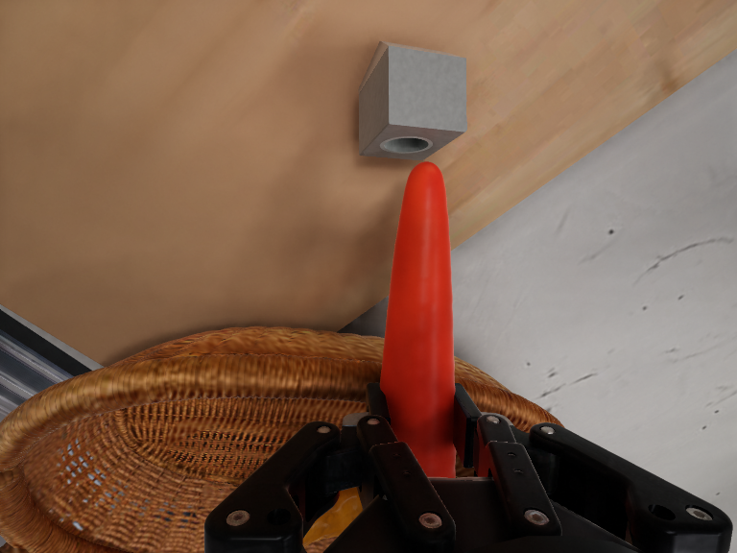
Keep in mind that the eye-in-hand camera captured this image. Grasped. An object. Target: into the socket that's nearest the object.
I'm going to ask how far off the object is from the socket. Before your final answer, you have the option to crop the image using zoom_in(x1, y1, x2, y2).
zoom_in(290, 120, 520, 350)
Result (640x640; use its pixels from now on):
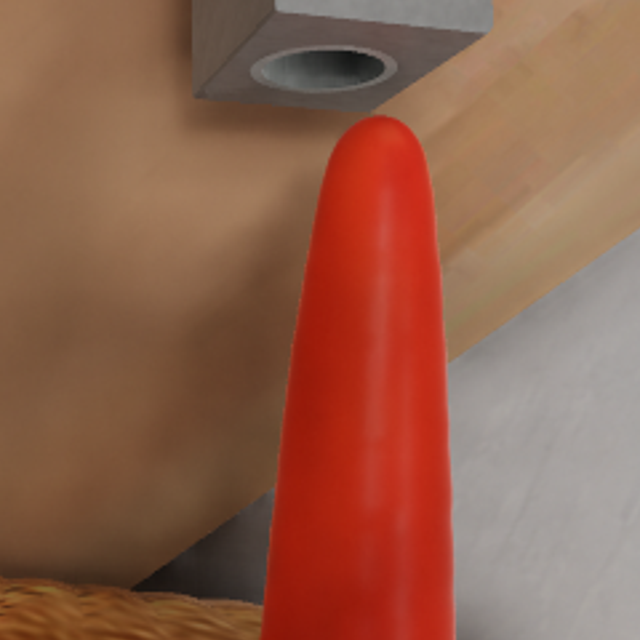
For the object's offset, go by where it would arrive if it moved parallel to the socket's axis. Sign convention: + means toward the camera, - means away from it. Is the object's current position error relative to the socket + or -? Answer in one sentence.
The error is +.
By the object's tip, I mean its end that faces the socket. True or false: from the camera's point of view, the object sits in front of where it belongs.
True
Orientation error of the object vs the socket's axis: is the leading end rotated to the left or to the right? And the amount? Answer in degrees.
1° right
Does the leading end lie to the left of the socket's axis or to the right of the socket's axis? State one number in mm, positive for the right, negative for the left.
8.4
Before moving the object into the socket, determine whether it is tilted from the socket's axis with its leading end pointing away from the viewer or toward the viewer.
toward
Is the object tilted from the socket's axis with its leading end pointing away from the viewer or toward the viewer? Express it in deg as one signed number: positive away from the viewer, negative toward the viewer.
-11
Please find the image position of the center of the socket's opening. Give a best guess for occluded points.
(323, 70)
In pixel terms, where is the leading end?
(378, 115)
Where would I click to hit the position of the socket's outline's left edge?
(262, 73)
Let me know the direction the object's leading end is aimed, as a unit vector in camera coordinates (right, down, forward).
[-0.01, -0.98, -0.19]
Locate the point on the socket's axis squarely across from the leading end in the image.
(323, 125)
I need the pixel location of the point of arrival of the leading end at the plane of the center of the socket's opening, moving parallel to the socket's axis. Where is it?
(378, 59)
